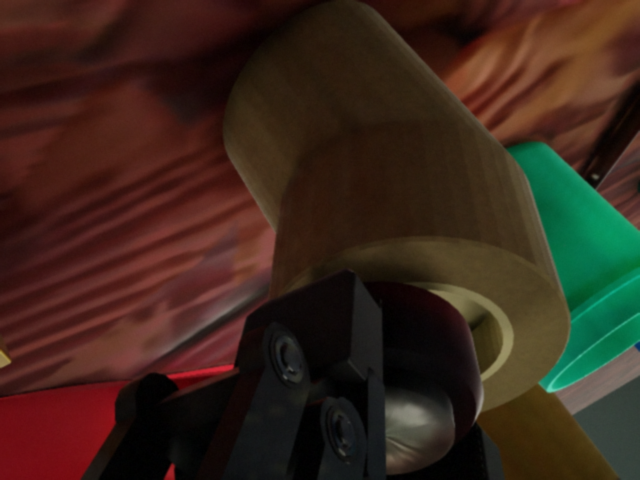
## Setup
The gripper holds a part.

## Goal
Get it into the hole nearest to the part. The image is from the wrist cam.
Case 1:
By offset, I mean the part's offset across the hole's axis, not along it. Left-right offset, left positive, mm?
5 mm
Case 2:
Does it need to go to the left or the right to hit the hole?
right
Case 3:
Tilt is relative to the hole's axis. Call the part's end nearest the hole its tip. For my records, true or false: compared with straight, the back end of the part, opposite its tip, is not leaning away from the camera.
True
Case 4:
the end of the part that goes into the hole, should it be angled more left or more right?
left
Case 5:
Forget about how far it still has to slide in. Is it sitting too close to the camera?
Yes
